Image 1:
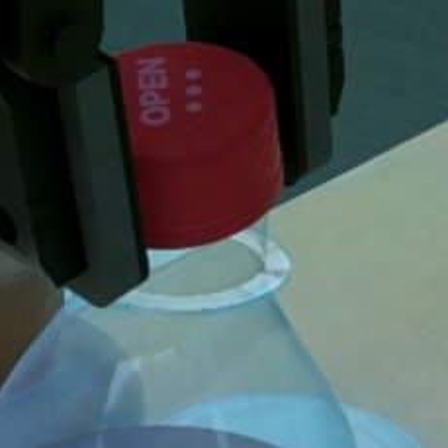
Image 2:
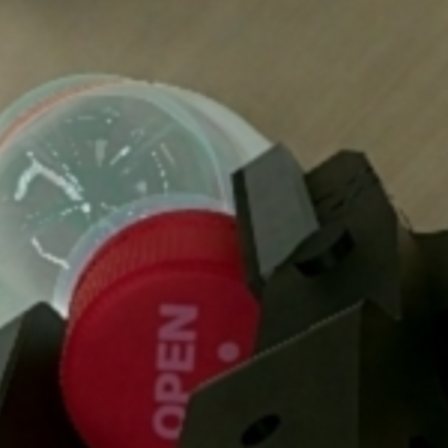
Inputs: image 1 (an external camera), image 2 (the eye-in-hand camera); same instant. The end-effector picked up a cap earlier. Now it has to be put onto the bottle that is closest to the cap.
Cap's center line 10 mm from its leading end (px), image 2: (191, 364)
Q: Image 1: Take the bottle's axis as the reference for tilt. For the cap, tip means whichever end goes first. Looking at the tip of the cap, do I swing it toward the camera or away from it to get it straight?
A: Toward
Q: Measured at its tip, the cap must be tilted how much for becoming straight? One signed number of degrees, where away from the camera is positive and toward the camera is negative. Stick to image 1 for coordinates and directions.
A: -13.5°
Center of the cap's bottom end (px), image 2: (191, 326)
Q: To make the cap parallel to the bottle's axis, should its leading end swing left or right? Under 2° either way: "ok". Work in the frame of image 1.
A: Left
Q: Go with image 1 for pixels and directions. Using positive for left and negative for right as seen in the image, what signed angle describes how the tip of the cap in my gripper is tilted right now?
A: -7.4°
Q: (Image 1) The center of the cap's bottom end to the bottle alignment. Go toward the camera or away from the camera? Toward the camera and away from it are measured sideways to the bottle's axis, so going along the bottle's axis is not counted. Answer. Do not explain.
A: Toward
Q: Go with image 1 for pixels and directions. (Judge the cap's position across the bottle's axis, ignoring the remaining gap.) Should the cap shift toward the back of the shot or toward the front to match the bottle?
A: Toward the front
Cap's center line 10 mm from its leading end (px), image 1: (171, 125)
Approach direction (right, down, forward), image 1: [-0.11, 0.93, 0.35]
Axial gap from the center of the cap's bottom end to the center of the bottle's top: 10.1 mm
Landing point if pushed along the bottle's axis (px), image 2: (178, 308)
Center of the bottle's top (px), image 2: (178, 321)
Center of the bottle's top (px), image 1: (176, 255)
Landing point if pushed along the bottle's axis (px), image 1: (175, 250)
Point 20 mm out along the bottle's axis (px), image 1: (182, 122)
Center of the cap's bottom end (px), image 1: (178, 184)
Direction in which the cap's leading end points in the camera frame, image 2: [0.02, -0.46, 0.89]
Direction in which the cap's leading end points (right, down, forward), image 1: [-0.01, 0.82, 0.57]
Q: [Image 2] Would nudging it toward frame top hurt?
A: Yes
